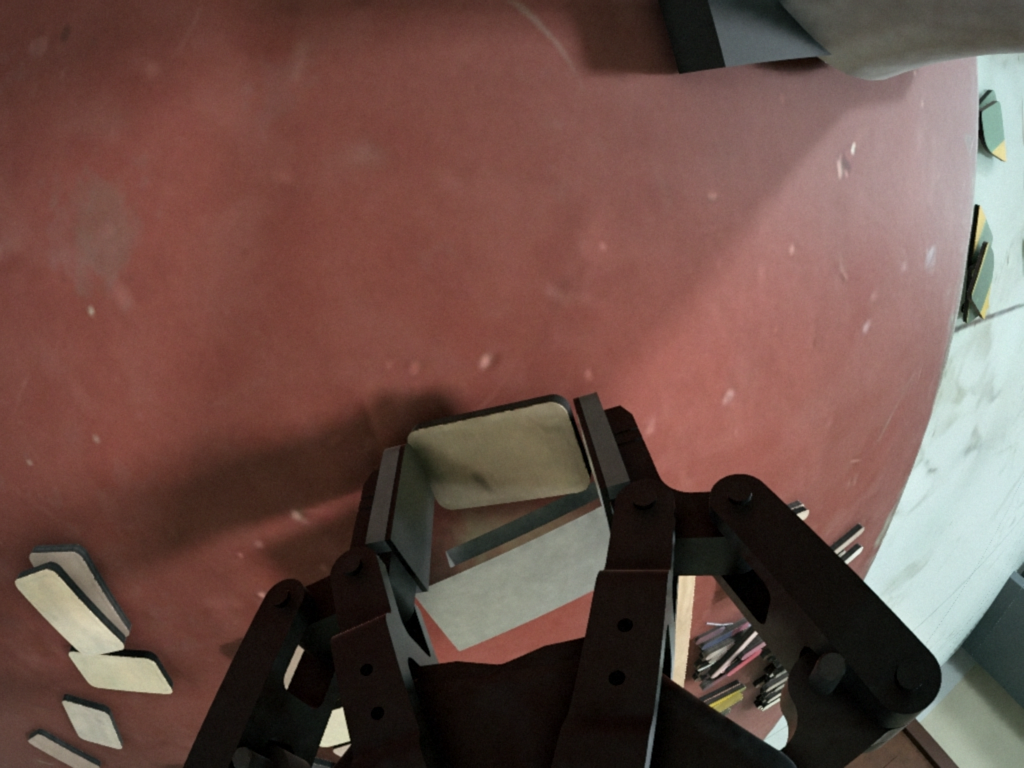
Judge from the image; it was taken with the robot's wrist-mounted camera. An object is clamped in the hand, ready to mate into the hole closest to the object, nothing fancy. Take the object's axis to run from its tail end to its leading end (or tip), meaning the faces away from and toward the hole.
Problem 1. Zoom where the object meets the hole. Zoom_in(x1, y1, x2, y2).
zoom_in(340, 350, 660, 670)
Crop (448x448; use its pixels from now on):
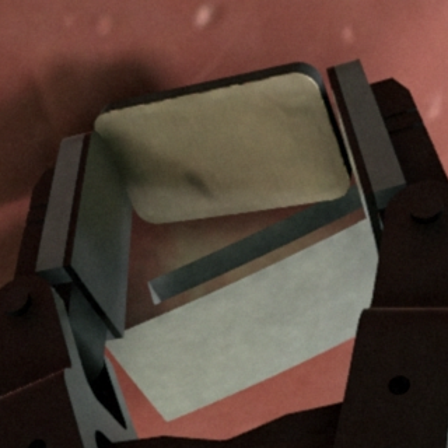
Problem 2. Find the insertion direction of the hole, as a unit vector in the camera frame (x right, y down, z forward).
[0.30, 0.82, 0.49]
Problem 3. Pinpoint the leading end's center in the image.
x=245, y=205
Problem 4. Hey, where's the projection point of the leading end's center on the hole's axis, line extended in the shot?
x=255, y=227
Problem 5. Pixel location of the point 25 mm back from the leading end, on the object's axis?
x=201, y=104
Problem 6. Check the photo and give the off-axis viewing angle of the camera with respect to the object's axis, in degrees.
58°
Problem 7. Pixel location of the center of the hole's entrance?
x=261, y=242
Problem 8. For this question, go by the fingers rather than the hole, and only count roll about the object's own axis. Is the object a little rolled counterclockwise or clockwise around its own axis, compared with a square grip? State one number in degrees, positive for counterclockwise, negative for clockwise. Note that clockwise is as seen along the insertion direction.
-15
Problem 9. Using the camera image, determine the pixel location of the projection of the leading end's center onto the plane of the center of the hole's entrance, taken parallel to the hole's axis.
x=251, y=221
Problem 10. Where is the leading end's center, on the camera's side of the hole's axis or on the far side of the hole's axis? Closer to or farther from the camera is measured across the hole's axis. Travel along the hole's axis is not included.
far side
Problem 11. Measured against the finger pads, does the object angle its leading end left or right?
right
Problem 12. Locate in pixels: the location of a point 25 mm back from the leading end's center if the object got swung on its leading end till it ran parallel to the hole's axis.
x=205, y=114
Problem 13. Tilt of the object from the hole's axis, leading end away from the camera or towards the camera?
towards
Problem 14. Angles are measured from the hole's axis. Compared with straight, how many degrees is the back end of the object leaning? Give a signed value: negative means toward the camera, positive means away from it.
+9°
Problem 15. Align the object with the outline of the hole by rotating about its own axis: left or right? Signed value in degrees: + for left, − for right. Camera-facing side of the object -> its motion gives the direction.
-29
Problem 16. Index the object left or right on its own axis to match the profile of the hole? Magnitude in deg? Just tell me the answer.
right, 29°
